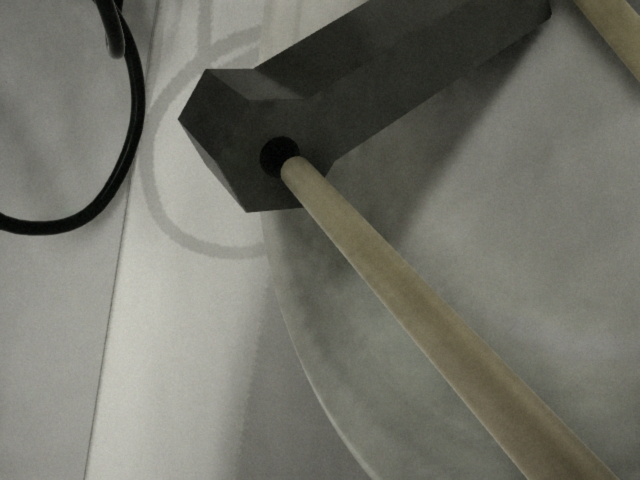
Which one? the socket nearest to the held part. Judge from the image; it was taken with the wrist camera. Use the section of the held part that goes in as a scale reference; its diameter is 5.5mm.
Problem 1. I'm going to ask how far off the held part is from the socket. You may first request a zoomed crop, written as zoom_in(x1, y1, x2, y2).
zoom_in(240, 90, 370, 220)
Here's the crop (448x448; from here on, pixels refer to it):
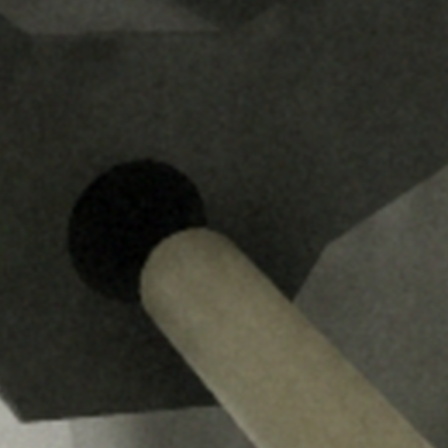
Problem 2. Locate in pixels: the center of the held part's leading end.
(189,277)
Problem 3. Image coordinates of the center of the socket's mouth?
(137,232)
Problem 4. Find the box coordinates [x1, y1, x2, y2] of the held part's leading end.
[136, 225, 242, 329]
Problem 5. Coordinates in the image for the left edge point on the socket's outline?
(66,241)
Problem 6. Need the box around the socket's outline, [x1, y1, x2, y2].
[67, 159, 206, 302]
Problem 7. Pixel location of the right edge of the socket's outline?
(207,223)
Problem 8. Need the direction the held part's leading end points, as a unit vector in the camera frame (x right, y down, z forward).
[-0.33, -0.42, 0.84]
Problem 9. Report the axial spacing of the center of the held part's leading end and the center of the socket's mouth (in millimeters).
1.2 mm
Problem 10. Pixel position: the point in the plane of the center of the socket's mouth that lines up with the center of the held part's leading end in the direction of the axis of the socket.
(181,270)
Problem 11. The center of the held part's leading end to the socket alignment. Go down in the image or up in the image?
up
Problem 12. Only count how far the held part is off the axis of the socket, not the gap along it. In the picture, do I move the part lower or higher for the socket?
Move it higher in the picture.
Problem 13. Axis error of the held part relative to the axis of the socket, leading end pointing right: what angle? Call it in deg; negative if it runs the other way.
4
